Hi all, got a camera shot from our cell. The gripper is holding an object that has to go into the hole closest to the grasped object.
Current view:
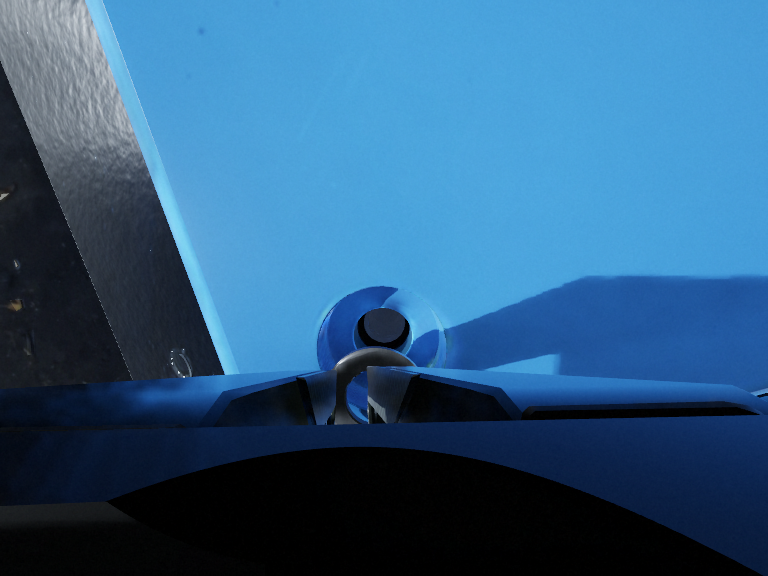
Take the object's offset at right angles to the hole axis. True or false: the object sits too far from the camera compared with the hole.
True
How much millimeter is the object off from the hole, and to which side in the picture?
0.7 mm to the left
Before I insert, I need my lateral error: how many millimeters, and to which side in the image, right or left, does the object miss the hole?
0.7 mm, left
